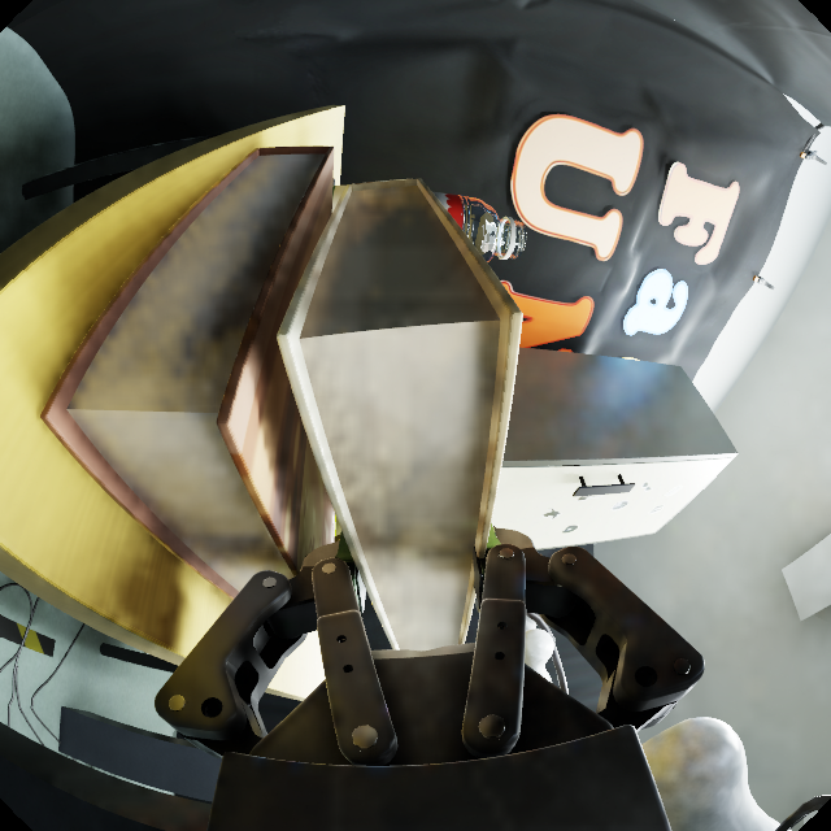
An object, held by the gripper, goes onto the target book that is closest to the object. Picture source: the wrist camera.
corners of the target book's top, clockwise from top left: (334, 144), (336, 452), (333, 635), (227, 424)
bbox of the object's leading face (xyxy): [274, 184, 399, 665]
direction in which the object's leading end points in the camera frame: [-0.99, 0.10, -0.03]

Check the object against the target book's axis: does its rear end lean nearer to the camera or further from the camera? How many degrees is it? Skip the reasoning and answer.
nearer, 7 deg
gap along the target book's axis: 2.60 cm
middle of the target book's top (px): (322, 448)
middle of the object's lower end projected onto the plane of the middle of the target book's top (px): (320, 452)

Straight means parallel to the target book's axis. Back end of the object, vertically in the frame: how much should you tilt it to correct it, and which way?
6°, down

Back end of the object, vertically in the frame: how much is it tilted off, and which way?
6°, up
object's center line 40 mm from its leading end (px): (446, 446)

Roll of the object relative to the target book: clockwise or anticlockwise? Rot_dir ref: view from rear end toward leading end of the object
clockwise
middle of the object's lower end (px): (370, 453)
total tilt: 10 deg
